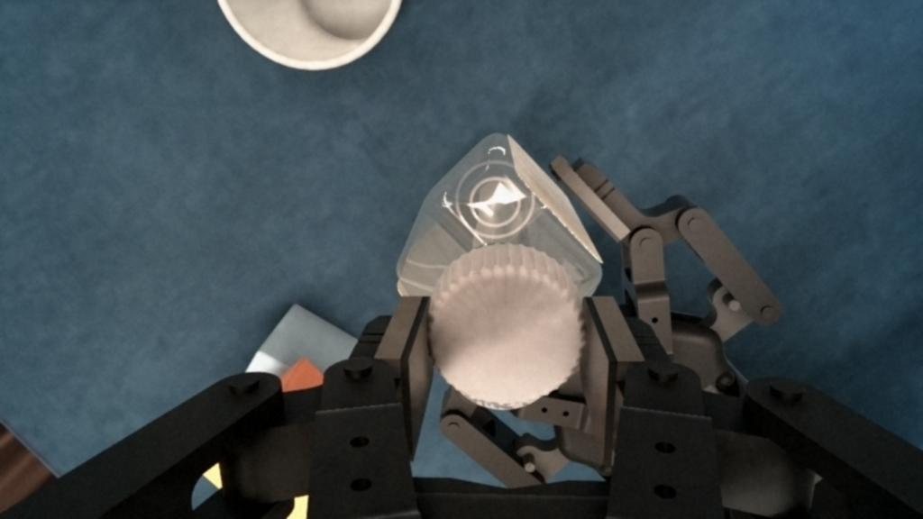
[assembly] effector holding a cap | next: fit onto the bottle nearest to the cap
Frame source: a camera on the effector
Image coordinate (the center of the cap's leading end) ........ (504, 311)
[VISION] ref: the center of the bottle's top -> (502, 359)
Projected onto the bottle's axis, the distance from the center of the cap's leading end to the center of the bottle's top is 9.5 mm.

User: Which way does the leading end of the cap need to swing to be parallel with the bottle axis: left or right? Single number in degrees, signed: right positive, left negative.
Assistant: -1.2
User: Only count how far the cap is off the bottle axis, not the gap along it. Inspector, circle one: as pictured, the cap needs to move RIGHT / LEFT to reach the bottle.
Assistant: Left
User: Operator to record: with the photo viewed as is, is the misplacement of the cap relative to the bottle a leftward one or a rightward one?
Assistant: Rightward
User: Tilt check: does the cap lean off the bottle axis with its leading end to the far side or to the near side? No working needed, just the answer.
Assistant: near side
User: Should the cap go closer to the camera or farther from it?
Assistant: Farther
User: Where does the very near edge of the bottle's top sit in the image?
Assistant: (500, 306)
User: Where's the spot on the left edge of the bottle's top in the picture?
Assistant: (445, 361)
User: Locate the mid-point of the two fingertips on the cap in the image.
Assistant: (506, 344)
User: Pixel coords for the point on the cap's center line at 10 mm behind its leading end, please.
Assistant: (505, 332)
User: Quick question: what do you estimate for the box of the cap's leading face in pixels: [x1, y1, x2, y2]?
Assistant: [429, 241, 580, 375]
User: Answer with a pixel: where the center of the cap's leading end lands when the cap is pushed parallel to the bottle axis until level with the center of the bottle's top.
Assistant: (504, 297)
